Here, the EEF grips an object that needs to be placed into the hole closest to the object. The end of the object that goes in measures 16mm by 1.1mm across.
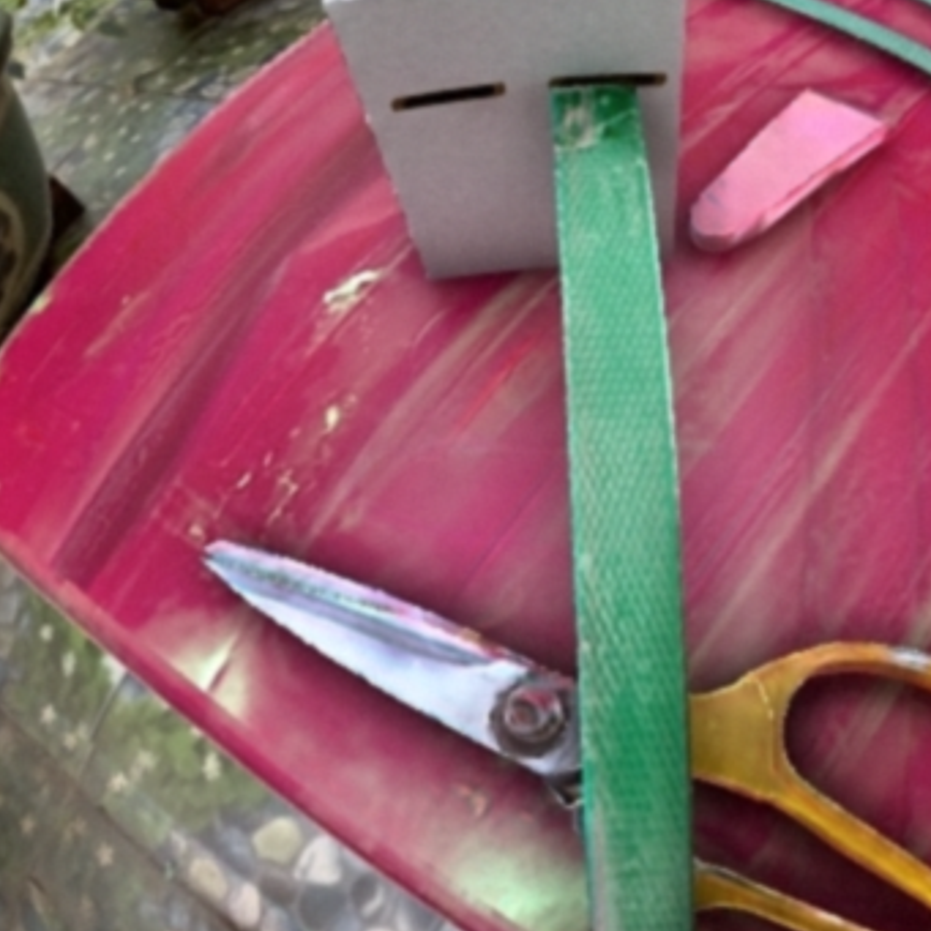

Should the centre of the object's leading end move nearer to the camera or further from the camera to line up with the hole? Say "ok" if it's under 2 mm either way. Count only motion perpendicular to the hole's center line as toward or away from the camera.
ok
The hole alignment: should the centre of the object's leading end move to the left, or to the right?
Right
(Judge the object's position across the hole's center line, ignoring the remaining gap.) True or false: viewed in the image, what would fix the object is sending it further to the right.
True
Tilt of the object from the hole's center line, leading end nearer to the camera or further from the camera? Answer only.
Nearer
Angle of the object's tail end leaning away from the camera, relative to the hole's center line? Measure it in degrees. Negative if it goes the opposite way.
7
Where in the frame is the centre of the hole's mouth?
(607, 80)
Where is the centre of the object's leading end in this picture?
(593, 87)
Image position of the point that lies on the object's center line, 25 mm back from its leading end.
(598, 179)
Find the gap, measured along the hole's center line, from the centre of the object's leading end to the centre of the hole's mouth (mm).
1.5
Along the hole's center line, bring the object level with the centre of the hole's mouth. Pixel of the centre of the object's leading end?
(593, 83)
